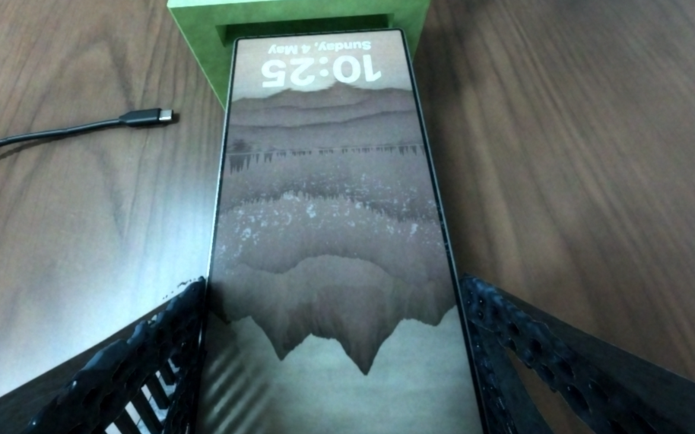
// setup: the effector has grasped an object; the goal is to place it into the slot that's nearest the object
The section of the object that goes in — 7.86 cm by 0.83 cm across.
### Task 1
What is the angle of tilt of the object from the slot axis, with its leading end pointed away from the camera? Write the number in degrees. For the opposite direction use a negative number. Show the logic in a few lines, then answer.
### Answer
If it were straight, the object would be seen about 38° from end-on
It's seen about 38° from end-on
Its rear end leans 38 - 38 = 0°
=> 0

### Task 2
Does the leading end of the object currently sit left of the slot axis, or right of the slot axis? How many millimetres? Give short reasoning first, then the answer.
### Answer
Leading end at (320, 39), slot at (304, 31)
Gap along the axis ≈ 3.3 mm
Pushed straight in, it lands at (320, 34)
Its miss has a component of 15.1 px right
Scale that way ≈ 2.11 px/mm
Offset = 15.1 / 2.11 = 7.2 mm
=> right, 7.2 mm

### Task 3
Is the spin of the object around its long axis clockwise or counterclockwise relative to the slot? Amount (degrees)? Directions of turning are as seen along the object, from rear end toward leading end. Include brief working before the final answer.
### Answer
Across its leading end, its midline runs from (240, 43) to (401, 35)
Matched to the slot, that would run from (241, 44) to (401, 34)
So it's rolled about 1° clockwise
=> clockwise, 1°

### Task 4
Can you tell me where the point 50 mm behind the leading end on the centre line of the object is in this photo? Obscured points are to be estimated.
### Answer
(322, 125)

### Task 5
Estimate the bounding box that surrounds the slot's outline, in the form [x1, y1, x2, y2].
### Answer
[214, 12, 394, 47]

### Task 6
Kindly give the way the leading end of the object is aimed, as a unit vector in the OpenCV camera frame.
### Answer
[-0.02, -0.92, 0.38]

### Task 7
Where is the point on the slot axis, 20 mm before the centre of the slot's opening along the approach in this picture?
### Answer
(305, 62)
